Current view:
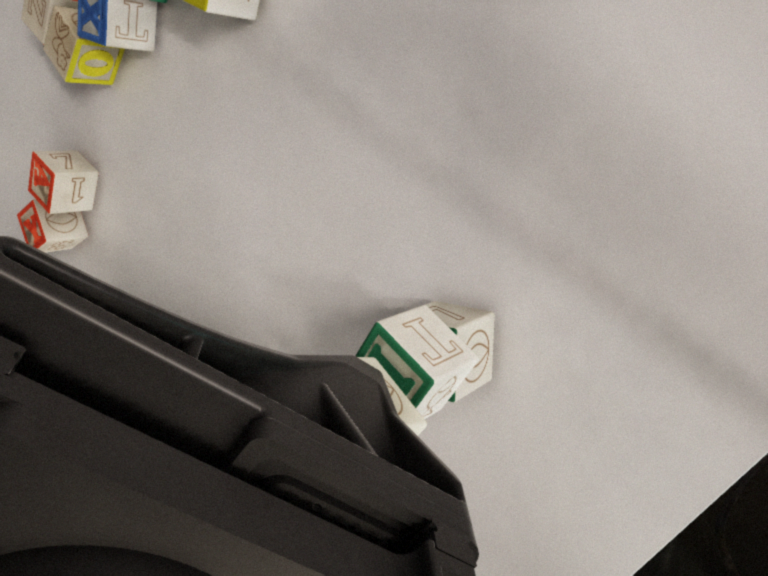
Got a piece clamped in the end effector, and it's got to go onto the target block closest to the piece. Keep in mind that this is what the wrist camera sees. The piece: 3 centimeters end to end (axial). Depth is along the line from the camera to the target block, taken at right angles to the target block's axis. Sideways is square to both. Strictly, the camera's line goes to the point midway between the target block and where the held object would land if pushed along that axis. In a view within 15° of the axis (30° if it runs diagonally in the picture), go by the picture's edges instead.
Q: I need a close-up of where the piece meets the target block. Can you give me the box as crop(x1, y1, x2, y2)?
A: crop(230, 240, 560, 570)
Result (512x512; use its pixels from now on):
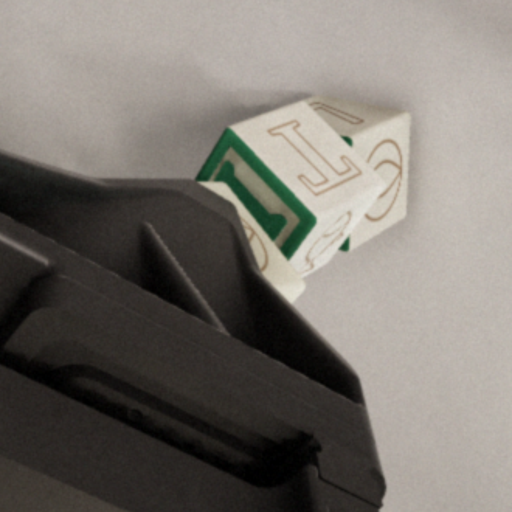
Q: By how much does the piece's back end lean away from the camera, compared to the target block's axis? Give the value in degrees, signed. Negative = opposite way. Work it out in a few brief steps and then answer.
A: Leading end at (224, 279)
10 mm back along its center line: (196, 282)
If it were straight, that would be at (193, 296)
The difference has a component of 6.6 px nearer to the camera
At about 3.38 px/mm, that's 6.6 / 3.38 = 2.0 mm
Its back end leans asin(2.0 / 10) = 12° that way, so its leading end points further from the camera
Answer: -12
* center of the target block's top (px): (240, 217)
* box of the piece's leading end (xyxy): [146, 179, 310, 381]
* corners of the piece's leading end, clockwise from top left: (225, 179), (310, 285), (223, 381), (146, 273)
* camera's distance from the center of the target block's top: 22.5 cm
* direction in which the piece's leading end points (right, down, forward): [0.56, 0.10, 0.82]
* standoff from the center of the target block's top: 12.9 mm
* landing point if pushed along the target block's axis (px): (260, 259)
